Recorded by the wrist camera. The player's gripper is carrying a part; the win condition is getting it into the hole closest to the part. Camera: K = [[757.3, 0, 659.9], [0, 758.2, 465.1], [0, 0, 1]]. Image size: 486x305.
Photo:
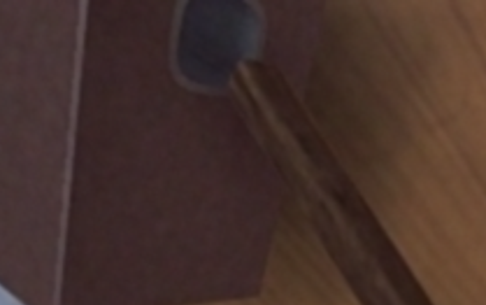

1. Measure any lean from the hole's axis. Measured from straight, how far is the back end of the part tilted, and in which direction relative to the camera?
8°, toward the camera
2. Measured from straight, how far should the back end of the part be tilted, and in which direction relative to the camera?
8°, away from the camera
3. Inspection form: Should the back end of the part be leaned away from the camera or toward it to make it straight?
The back end should be leaned 8° away from the camera.
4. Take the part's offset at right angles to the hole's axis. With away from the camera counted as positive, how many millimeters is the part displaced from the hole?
-4.1 mm
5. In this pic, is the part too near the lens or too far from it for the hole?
Too near
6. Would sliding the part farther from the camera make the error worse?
No
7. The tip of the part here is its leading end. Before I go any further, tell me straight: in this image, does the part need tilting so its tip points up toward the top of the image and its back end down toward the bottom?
No
